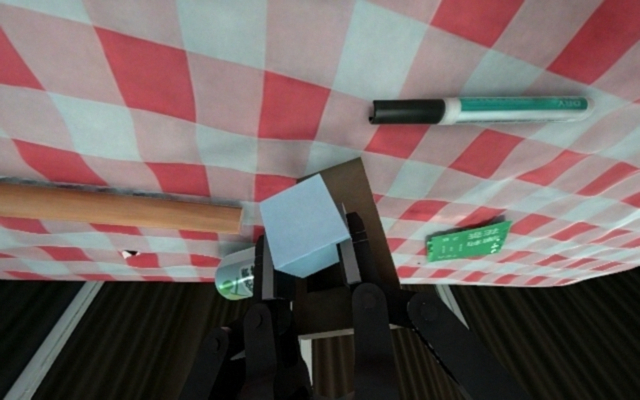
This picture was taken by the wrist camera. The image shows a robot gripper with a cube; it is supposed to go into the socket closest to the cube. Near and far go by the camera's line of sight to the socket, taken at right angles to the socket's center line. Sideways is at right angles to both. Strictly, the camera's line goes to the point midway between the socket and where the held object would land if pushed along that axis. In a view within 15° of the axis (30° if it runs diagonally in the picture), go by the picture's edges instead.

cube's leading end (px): (319, 238)
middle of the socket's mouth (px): (335, 253)
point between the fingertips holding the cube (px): (309, 230)
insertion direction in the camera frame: [0.38, 0.60, 0.71]
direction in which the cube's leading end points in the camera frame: [0.26, 0.44, 0.86]
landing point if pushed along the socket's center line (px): (324, 244)
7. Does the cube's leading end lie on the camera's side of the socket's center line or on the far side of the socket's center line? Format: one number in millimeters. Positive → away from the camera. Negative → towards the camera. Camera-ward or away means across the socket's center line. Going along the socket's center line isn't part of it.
10.2
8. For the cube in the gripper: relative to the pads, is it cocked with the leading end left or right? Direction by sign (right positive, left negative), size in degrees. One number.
0
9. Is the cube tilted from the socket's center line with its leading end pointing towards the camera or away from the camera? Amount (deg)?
away, 14 degrees
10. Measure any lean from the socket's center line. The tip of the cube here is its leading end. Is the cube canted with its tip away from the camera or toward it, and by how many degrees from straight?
Tip away from the camera, 14°
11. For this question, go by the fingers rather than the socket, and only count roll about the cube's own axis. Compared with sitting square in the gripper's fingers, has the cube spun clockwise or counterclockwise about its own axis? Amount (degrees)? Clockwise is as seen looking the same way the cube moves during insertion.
counterclockwise, 13 degrees
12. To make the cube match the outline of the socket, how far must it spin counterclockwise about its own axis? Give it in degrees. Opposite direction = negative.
-14
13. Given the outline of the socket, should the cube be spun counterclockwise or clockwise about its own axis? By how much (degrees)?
clockwise, 14 degrees
